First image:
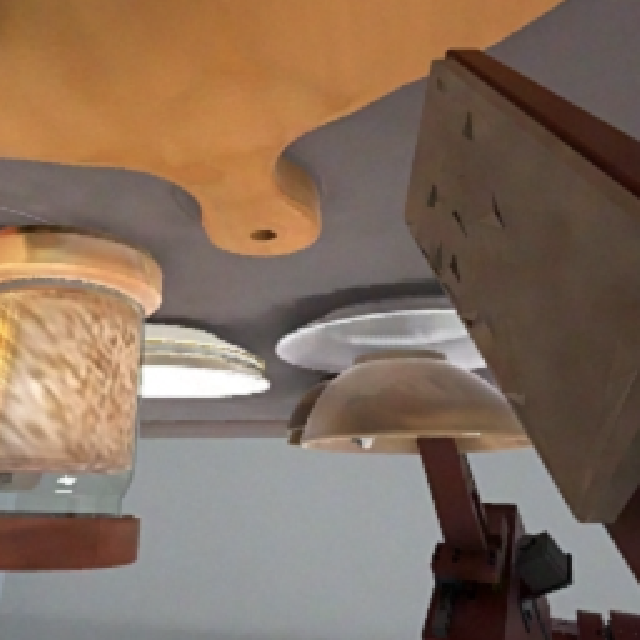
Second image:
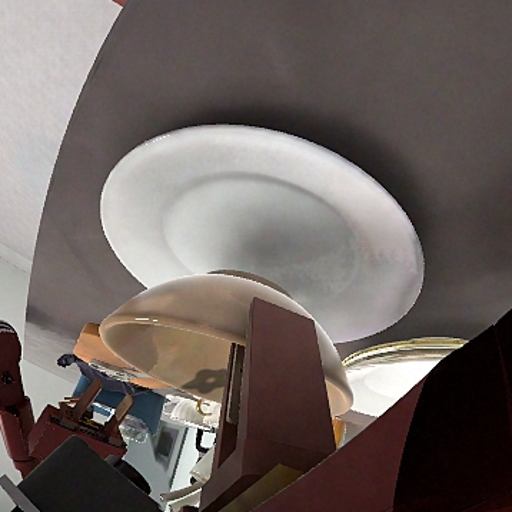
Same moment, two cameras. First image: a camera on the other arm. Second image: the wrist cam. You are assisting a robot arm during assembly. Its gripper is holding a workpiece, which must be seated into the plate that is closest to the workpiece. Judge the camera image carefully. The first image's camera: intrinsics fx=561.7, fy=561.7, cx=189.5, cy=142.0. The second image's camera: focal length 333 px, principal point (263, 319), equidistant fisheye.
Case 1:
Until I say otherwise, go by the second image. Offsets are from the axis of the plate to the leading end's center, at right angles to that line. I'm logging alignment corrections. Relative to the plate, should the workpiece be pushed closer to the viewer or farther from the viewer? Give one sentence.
It should be pushed closer to the viewer.
